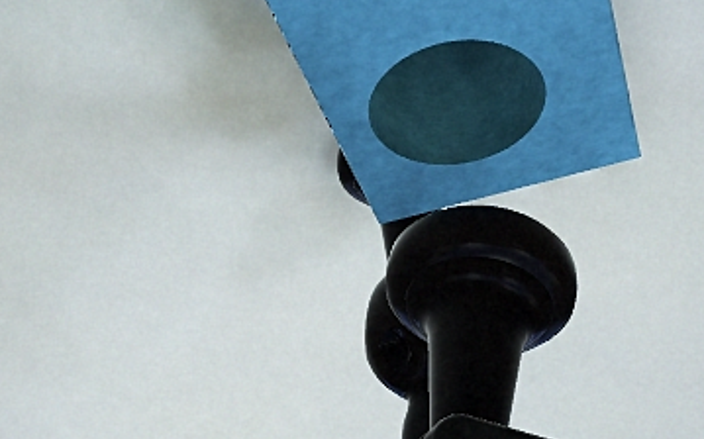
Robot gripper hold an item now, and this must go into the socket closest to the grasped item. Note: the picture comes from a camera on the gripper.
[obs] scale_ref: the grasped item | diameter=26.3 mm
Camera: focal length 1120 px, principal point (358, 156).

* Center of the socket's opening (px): (457, 106)
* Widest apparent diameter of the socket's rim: 179 px
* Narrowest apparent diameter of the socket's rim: 122 px
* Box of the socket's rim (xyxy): [368, 40, 545, 164]
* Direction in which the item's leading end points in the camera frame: [0.14, -0.67, 0.73]
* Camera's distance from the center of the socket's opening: 17.8 cm
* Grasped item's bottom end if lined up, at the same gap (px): (487, 268)
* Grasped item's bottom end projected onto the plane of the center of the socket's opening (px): (451, 105)

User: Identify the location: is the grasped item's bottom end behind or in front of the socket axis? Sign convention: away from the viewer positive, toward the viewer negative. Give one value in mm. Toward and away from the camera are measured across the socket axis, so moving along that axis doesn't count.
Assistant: -0.4

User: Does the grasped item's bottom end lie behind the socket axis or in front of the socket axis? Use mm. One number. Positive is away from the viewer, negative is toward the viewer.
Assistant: -0.4

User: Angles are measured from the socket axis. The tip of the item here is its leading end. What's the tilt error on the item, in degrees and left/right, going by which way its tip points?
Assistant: 11° right

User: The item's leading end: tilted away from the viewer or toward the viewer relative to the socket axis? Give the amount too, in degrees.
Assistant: Away, 9 deg

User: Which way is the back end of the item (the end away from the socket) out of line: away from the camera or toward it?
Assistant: Toward it
